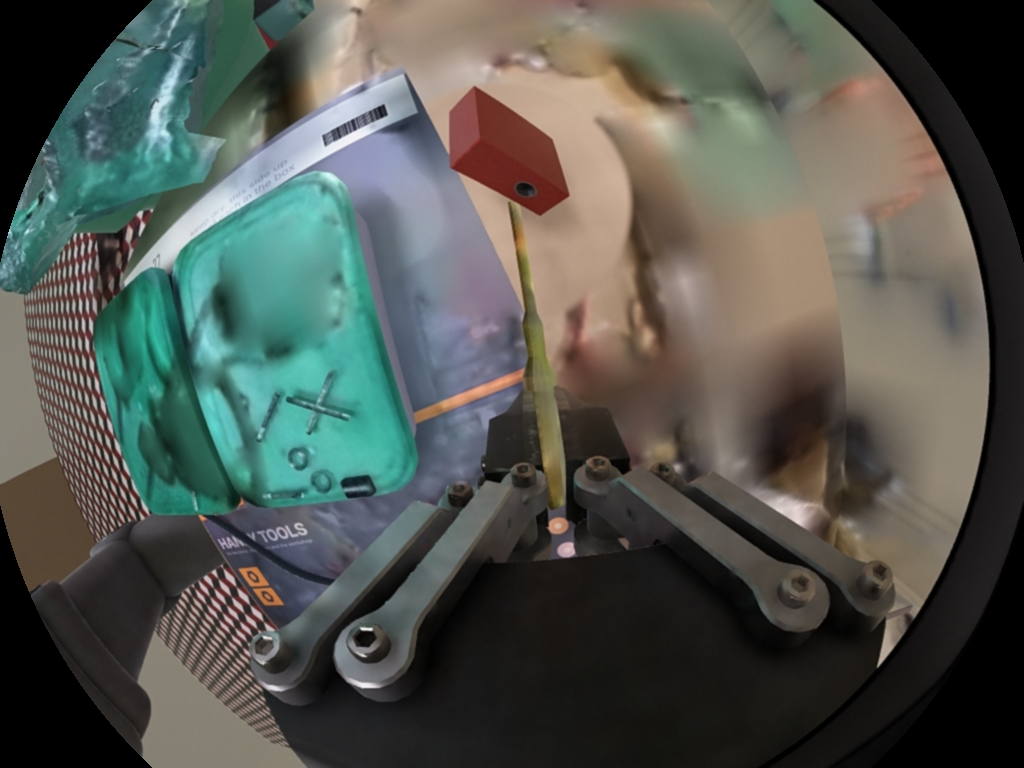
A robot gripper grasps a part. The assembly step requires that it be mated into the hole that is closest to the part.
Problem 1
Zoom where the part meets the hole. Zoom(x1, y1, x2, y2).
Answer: zoom(440, 130, 560, 250)
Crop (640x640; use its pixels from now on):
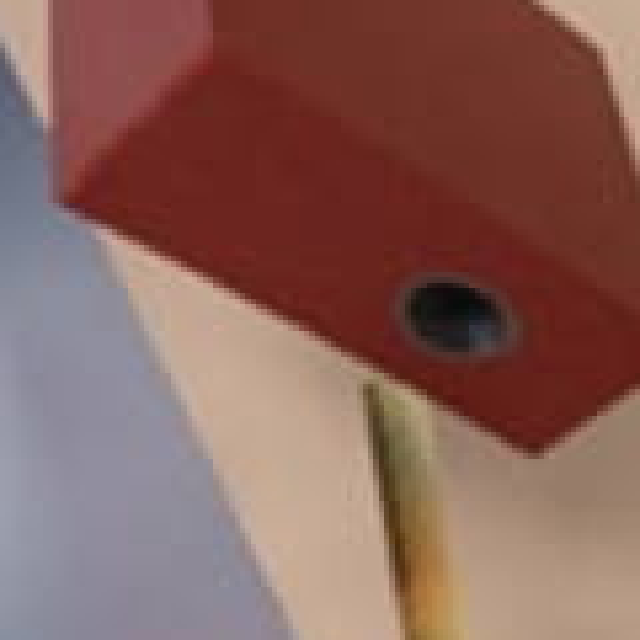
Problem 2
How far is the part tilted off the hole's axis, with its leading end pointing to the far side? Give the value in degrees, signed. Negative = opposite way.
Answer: -15
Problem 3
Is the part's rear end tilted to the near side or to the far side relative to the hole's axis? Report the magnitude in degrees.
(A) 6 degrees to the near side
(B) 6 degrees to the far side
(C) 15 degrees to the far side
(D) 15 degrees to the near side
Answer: C
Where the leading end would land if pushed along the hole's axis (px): (375, 292)
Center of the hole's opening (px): (455, 319)
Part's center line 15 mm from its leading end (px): (419, 565)
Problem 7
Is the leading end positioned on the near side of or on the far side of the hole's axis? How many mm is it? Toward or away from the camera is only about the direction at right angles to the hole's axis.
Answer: Near side, 5 mm
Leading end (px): (392, 392)
